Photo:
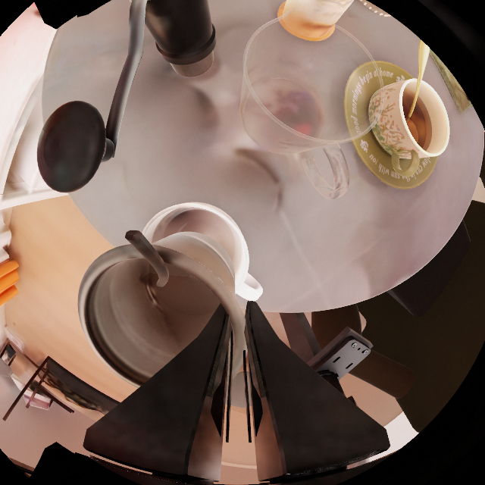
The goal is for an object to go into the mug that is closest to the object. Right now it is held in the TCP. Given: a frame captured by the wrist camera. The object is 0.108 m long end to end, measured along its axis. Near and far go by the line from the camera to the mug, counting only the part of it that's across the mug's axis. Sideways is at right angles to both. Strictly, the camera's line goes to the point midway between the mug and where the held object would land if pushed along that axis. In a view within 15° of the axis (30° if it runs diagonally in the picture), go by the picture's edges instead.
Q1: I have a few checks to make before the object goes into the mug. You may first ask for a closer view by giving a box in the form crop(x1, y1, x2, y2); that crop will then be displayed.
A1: crop(10, 140, 310, 440)
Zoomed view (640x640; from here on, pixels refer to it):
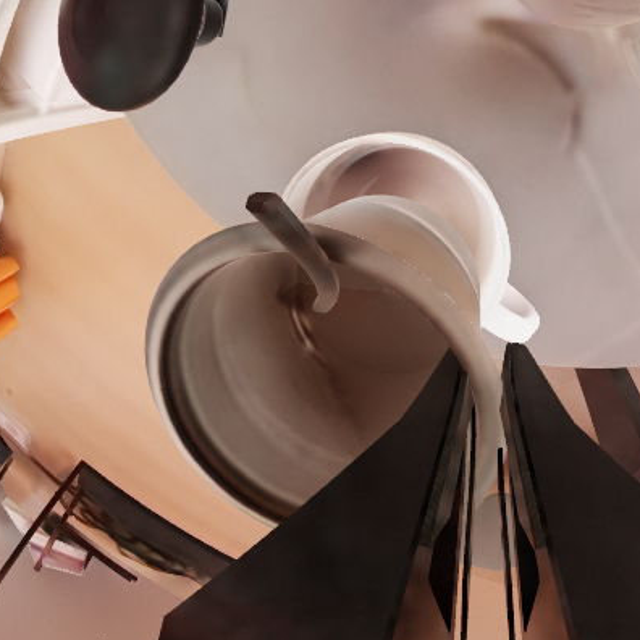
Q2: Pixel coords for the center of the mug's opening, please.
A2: [386, 259]
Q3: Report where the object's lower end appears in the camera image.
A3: [384, 290]
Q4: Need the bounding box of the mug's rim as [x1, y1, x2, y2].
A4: [277, 142, 502, 357]
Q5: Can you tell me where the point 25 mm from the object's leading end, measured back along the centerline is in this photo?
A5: [368, 315]
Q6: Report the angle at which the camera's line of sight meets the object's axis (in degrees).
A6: 23
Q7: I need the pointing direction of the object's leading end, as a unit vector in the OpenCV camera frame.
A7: [-0.02, -0.18, 0.98]
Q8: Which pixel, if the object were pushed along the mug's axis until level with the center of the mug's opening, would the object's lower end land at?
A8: [393, 266]
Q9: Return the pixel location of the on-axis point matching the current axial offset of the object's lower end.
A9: [376, 282]
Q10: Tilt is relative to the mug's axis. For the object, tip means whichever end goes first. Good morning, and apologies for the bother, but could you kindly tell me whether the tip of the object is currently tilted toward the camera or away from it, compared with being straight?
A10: Away
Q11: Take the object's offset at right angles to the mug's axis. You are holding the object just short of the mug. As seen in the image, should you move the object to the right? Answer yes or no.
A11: No
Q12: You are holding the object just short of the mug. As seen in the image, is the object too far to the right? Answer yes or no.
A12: Yes
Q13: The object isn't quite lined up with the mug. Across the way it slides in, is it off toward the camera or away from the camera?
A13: away
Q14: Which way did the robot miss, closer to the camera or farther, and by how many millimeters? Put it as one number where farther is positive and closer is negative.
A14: +2 mm
